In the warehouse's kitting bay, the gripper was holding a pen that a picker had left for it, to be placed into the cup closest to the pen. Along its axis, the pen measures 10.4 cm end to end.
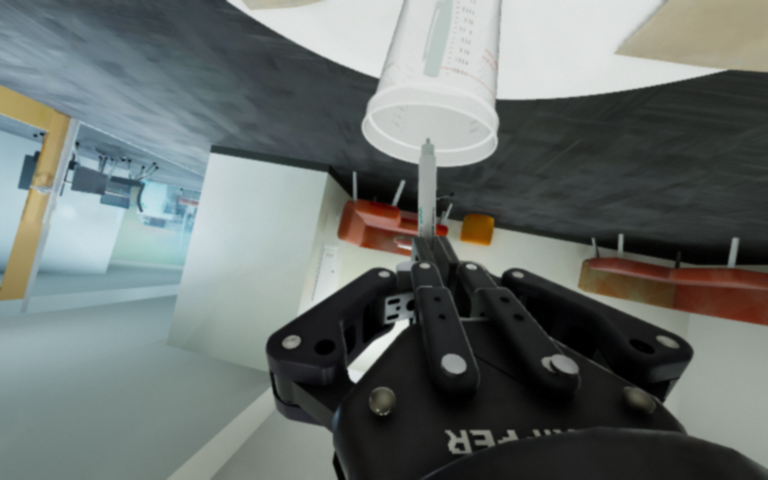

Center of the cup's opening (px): (426, 141)
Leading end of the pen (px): (427, 138)
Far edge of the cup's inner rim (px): (422, 164)
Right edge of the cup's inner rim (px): (491, 151)
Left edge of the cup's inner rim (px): (364, 132)
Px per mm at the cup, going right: 1.4
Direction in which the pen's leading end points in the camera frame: [0.04, -0.98, 0.20]
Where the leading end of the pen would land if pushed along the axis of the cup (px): (428, 137)
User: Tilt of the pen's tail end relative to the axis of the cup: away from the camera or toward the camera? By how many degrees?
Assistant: Toward, 7°
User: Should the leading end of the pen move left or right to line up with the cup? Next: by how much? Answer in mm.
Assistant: Left, 0.3 mm
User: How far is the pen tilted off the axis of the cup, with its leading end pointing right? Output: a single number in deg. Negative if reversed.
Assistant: -9
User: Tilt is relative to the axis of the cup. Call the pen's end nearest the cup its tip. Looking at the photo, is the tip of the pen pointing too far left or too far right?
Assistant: It's pointing too far left.
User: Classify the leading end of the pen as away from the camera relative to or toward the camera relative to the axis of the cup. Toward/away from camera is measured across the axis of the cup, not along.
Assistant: Toward
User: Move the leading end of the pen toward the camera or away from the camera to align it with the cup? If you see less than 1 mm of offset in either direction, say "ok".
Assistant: Away
